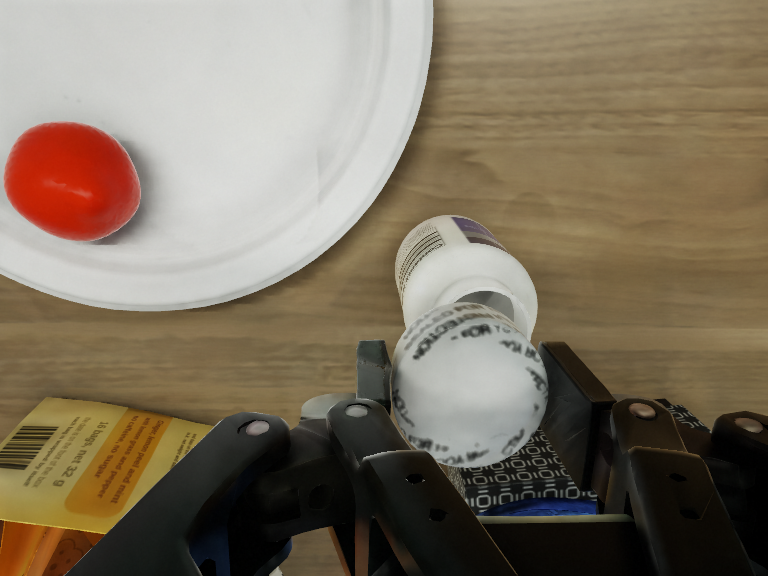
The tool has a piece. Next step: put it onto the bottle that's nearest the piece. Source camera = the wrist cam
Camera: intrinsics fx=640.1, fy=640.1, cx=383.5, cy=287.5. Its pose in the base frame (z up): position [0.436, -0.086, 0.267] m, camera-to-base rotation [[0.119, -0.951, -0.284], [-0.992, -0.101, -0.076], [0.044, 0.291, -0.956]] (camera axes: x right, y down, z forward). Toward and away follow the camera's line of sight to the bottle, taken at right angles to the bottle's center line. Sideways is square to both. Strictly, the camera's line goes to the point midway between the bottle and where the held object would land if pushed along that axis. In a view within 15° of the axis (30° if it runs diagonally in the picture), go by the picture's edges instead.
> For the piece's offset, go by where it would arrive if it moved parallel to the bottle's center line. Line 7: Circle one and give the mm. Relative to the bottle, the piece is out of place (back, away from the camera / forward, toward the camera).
Forward, toward the camera, 6.2 mm

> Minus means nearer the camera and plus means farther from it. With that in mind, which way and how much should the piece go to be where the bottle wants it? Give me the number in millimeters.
+6.2 mm

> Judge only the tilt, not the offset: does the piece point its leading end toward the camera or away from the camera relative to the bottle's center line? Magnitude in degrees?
away, 1°

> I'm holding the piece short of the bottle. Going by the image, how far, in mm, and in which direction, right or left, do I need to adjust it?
9.9 mm, right

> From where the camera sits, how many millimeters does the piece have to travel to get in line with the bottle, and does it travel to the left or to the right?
9.9 mm, to the right

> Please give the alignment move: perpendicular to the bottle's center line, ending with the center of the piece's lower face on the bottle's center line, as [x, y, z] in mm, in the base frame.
[0.0, -11.7, 0.0]

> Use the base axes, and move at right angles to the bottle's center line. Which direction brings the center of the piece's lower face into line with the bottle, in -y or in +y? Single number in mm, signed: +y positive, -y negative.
-11.7

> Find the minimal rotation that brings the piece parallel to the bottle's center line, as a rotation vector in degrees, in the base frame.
[-1, -2, 0]

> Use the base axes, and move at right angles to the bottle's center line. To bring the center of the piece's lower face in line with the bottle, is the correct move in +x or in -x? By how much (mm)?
0.0 mm

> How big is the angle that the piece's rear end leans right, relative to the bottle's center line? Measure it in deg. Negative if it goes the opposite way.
1
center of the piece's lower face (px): x=461, y=369
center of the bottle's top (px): x=482, y=333
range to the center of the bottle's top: 20.2 cm
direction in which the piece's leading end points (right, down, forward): [-0.06, -0.27, 0.96]
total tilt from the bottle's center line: 2°
